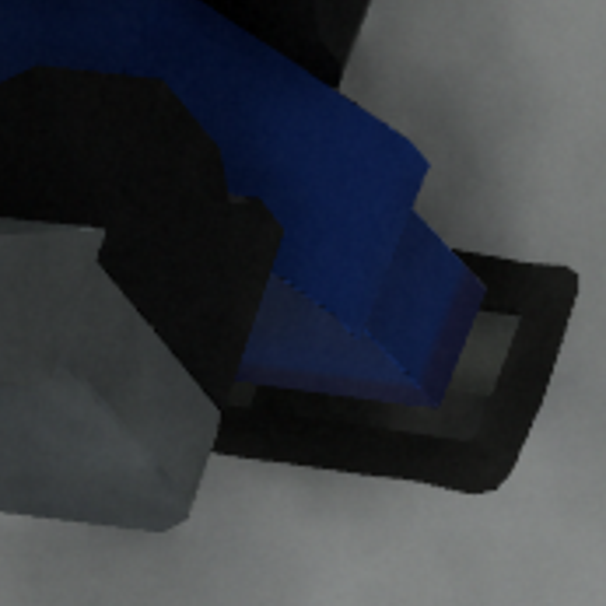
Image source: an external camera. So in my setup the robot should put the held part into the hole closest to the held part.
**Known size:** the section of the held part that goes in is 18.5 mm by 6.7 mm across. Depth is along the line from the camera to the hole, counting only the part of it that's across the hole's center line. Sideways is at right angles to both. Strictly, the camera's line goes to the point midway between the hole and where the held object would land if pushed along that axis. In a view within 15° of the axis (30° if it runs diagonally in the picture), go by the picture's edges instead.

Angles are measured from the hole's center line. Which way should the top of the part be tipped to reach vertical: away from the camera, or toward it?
toward

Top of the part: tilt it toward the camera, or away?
Toward

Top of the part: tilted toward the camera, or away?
Away

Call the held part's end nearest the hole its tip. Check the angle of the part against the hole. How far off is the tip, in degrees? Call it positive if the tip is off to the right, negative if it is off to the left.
+3°

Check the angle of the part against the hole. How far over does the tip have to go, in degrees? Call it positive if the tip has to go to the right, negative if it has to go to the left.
-3°
